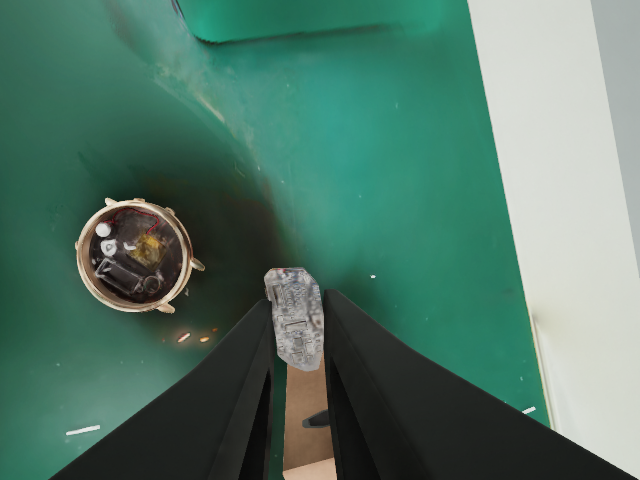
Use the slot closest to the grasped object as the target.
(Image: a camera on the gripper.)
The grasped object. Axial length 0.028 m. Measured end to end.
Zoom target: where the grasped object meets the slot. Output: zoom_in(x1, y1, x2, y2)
zoom_in(200, 210, 420, 430)
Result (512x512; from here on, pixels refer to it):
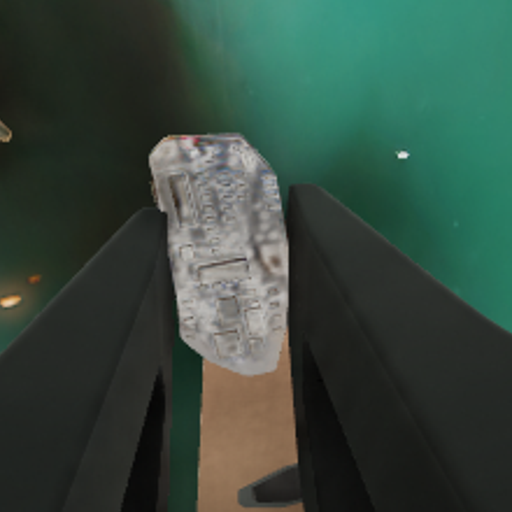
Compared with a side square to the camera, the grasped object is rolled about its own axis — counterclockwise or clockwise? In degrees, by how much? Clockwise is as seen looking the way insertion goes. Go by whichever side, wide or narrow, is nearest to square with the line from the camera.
7° clockwise
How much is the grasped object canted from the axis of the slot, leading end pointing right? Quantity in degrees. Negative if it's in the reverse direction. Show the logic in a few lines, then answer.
Leading end at (255, 372)
20 mm back along its center line: (217, 209)
If it were straight, that would be at (196, 215)
The difference has a component of 21.9 px right
At about 10.43 px/mm, that's 21.9 / 10.43 = 2.1 mm
Its tail end leans asin(2.1 / 20) = 6° that way, so its leading end points left
=> -6
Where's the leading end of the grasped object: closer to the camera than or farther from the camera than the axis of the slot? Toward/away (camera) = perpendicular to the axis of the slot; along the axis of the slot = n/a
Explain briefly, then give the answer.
Leading end at (255, 372), slot at (317, 477)
Gap along the axis ≈ 12.7 mm
Pushed straight in, it lands at (287, 459)
Its miss has a component of 28.4 px farther from the camera
Scale that way ≈ 7.49 px/mm
Offset = 28.4 / 7.49 = 3.8 mm
=> farther
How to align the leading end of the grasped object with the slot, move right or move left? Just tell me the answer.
right
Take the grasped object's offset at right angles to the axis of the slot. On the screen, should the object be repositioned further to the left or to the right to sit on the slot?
It should be repositioned further to the right.
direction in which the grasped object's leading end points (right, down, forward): [0.17, 0.93, 0.33]
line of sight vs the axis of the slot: 42°
